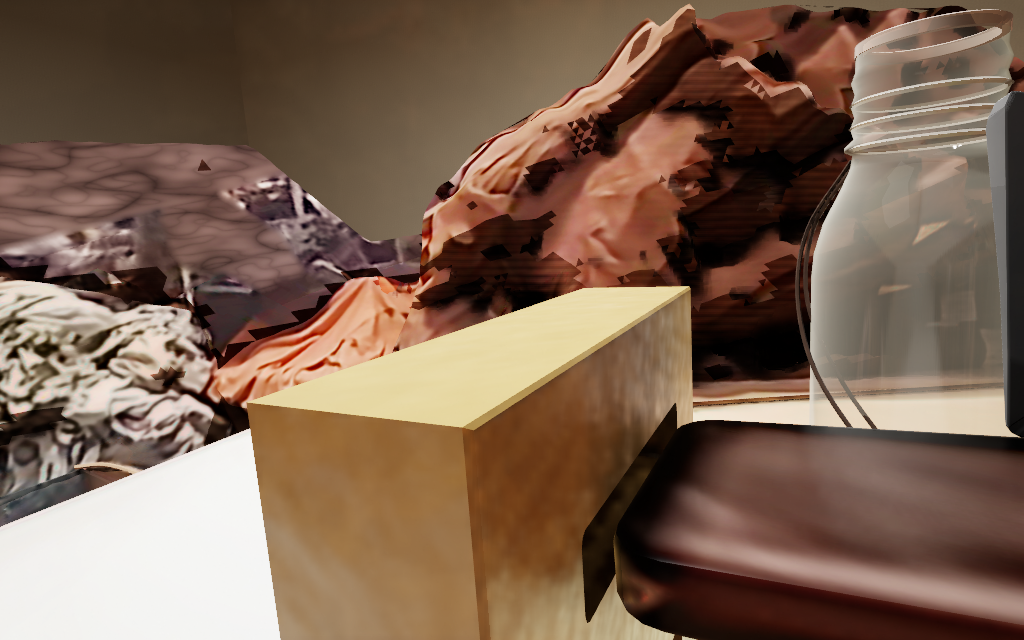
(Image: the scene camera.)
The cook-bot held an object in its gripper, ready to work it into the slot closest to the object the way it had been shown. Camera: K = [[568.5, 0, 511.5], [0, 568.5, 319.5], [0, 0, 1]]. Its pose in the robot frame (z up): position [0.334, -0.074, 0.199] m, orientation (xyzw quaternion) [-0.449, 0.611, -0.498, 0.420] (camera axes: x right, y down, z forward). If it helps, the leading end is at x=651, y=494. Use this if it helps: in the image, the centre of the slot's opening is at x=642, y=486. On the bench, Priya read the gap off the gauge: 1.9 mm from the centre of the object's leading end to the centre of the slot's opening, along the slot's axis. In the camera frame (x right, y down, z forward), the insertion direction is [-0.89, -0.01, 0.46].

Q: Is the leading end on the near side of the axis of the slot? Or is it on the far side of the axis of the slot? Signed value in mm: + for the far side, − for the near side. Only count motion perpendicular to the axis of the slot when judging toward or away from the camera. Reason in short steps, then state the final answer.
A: Leading end at x=651, y=494, slot at x=642, y=486
Gap along the axis ≈ 1.9 mm
Pushed straight in, it lands at x=643, y=492
Its miss has a component of 1.4 px to the far side
Scale that way ≈ 1.03 px/mm
Offset = 1.4 / 1.03 = 1.4 mm
Answer: +1.4

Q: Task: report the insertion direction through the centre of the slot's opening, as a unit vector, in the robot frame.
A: [0.66, 0.75, 0.00]

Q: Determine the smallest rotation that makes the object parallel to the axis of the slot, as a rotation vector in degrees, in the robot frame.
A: [1, -1, 0]

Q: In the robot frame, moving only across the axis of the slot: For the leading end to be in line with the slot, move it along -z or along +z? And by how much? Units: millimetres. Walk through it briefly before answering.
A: Move toward the bottom of the picture ≈ -1.5 mm, along [-0.33, 0.29, -0.90]
Move to the far side ≈ -1.4 mm, along [0.67, -0.59, -0.44]
z: -1.5 × -0.9 + -1.4 × -0.44 = 2.0 mm
Answer: +z, 2.0 mm

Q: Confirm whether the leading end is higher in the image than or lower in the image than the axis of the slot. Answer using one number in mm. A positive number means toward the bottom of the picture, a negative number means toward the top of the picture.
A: +1.5

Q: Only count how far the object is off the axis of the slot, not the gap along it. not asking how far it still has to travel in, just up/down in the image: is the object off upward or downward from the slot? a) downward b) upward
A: a

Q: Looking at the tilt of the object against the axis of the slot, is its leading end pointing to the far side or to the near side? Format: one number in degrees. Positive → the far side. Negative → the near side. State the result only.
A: +1

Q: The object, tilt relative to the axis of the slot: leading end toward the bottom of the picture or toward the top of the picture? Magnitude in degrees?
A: down, 2 deg

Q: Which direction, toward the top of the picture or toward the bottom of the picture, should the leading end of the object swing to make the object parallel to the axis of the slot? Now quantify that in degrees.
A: up, 2 deg
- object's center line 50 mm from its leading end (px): x=906, y=524
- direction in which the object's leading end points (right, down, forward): [-0.89, 0.02, 0.46]
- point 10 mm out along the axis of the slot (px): x=686, y=492
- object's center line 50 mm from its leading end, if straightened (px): x=906, y=532
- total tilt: 2 deg
